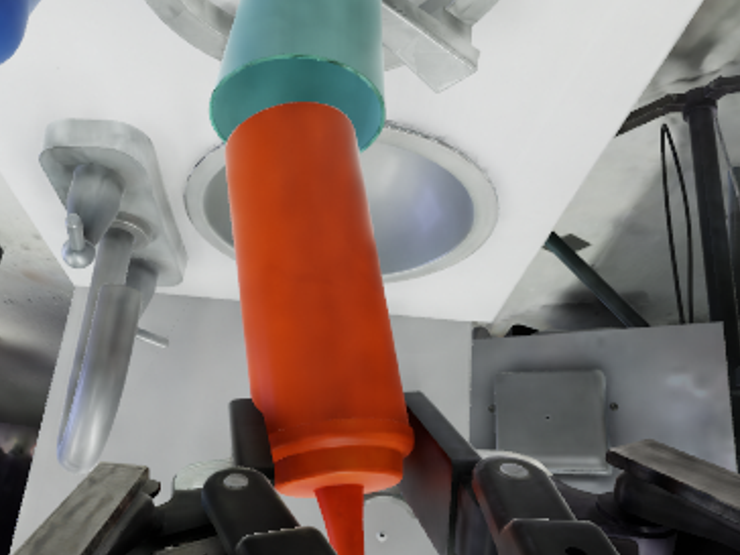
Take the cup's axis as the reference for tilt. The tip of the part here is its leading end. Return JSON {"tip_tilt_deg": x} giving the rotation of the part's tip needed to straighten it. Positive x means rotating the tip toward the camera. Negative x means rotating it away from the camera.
{"tip_tilt_deg": 3}
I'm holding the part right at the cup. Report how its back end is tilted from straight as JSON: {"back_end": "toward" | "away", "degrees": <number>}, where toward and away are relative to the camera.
{"back_end": "toward", "degrees": 3}
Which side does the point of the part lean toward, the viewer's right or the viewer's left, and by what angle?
The viewer's left, 13°
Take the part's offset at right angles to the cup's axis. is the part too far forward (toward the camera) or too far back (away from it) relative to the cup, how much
too far forward, 2.9 mm
